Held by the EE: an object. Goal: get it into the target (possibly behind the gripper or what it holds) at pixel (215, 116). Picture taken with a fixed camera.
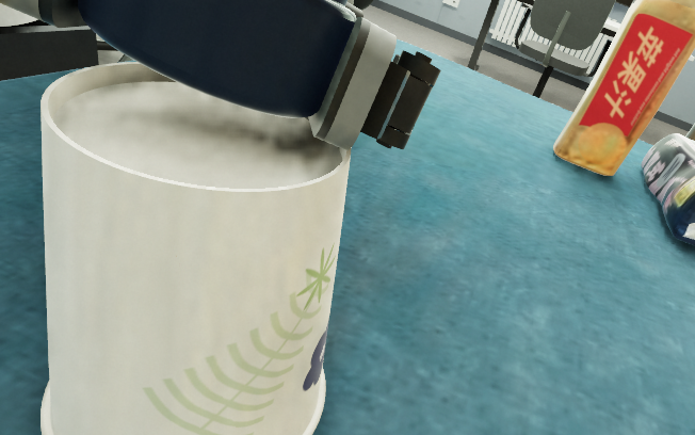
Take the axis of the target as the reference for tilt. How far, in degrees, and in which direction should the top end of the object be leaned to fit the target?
13° to the left

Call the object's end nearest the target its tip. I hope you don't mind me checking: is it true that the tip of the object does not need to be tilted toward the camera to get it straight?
Yes

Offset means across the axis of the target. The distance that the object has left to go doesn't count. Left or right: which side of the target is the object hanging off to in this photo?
left

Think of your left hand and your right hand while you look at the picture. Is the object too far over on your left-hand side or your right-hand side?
It's too far over on the left-hand side.

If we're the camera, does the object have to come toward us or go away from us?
toward us

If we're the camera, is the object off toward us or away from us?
away from us

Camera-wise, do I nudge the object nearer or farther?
nearer
